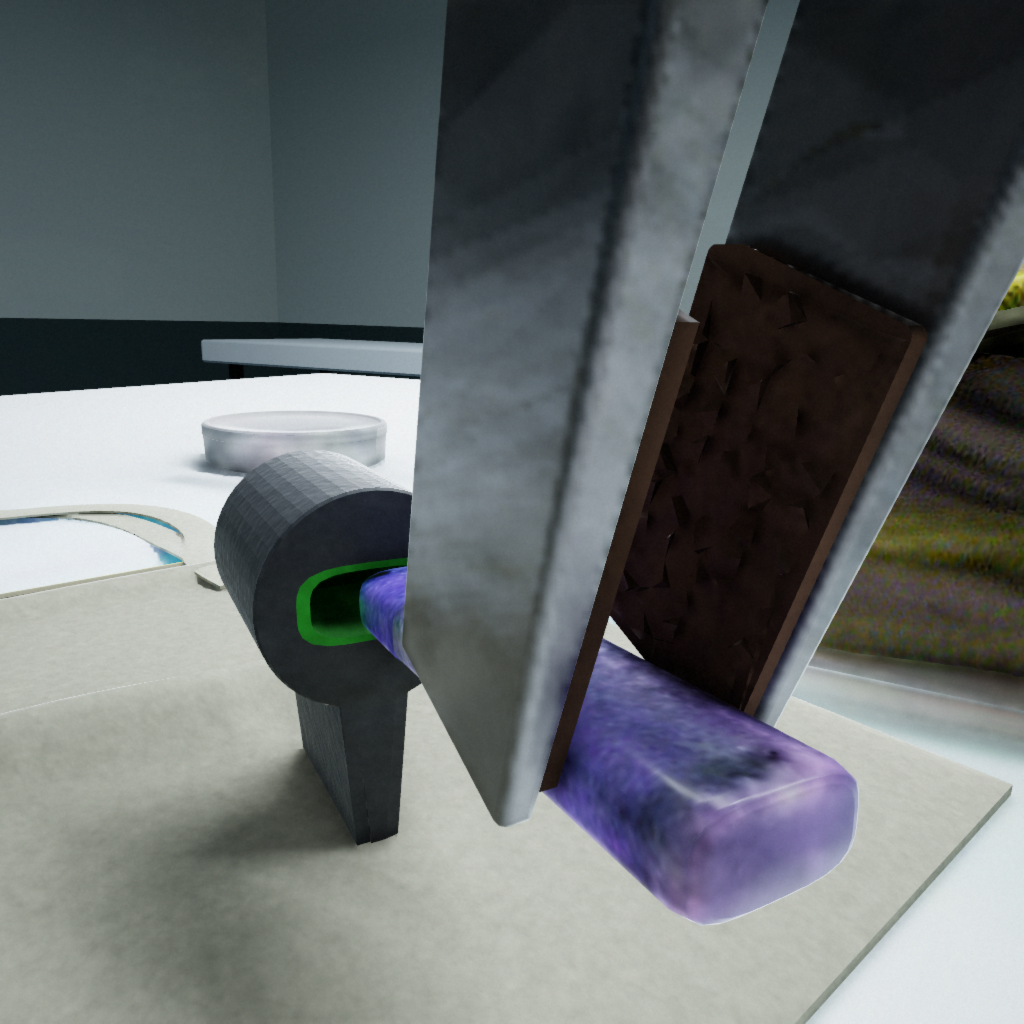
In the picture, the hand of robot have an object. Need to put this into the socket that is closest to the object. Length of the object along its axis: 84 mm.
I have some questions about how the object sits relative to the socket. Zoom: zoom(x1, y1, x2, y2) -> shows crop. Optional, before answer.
zoom(180, 500, 620, 940)
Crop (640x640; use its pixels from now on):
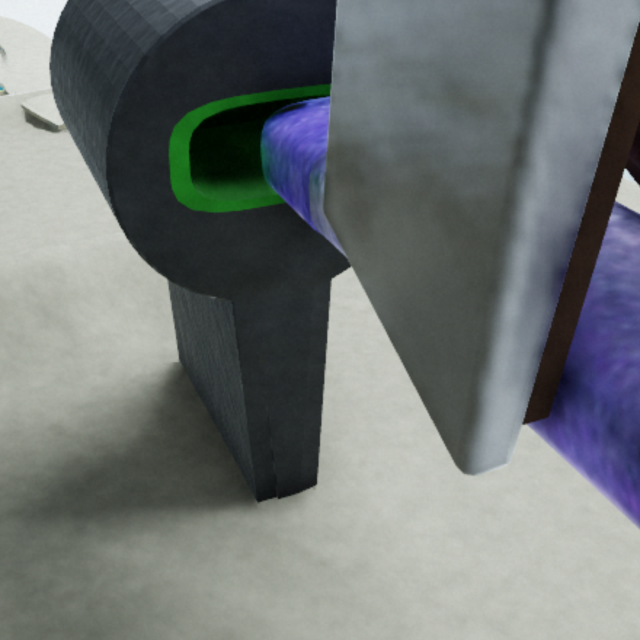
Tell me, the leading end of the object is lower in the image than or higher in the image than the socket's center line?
Higher
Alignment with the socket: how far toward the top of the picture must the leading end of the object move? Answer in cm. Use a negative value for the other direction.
-0.15
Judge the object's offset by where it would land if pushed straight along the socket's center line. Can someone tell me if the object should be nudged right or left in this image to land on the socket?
It should be nudged left.
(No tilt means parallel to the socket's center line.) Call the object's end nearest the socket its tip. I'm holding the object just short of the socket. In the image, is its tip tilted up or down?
Down
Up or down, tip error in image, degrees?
Down 4°
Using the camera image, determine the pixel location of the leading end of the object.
(336, 134)
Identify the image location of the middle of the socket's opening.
(280, 147)
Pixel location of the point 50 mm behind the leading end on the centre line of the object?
(558, 287)
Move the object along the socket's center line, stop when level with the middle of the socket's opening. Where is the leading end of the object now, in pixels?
(327, 126)
